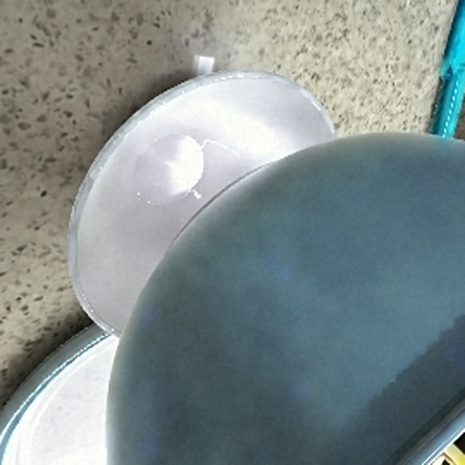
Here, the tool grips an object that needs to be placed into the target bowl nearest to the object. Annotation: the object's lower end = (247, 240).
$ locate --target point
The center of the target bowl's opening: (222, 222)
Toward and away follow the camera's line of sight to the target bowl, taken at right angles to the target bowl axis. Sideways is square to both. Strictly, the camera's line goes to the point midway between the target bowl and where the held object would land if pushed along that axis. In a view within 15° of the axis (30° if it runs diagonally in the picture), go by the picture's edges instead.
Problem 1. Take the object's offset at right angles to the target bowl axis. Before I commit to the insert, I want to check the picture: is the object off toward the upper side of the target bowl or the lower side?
It's off toward the upper side in the picture.
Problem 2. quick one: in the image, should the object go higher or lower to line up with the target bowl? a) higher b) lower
b
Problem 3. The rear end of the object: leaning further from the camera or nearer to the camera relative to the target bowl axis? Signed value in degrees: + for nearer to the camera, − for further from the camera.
-17.1
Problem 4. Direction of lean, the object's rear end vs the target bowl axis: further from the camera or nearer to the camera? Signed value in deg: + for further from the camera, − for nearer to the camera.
17.1
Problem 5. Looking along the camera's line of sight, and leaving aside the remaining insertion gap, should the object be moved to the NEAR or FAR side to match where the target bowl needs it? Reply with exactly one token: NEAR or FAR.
FAR
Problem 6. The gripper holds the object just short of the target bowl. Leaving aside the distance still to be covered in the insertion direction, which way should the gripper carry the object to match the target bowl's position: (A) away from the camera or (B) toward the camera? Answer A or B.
A
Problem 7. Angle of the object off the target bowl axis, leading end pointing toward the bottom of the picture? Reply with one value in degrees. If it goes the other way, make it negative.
-6.0
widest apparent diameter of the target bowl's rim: 293 px
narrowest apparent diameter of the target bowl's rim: 214 px
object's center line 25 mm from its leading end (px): (289, 290)
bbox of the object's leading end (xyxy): [151, 153, 328, 315]
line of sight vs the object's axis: 64.9 degrees
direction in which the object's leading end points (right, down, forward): [-0.57, -0.60, 0.57]
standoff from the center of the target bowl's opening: 21.8 mm
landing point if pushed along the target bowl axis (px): (218, 213)
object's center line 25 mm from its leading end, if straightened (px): (287, 278)
